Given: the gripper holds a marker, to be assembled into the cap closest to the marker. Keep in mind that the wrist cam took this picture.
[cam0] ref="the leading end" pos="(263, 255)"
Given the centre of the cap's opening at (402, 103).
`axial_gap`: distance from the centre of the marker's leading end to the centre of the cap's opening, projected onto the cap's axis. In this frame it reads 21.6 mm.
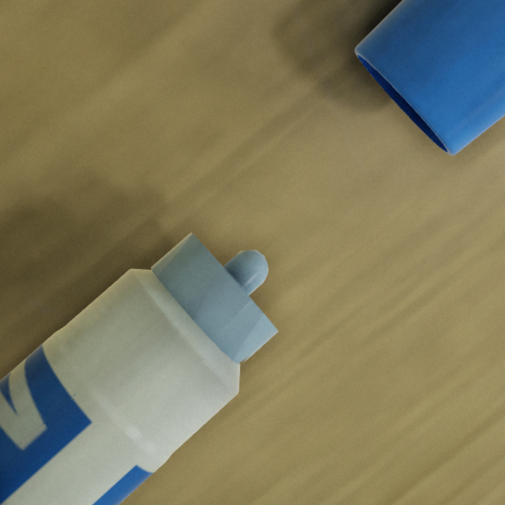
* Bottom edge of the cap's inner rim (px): (447, 152)
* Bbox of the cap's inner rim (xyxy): [358, 54, 447, 151]
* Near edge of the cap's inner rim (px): (406, 99)
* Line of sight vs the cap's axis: 86°
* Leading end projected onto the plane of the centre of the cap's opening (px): (418, 116)

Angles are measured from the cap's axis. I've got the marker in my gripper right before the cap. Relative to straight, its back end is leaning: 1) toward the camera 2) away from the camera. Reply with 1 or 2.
1
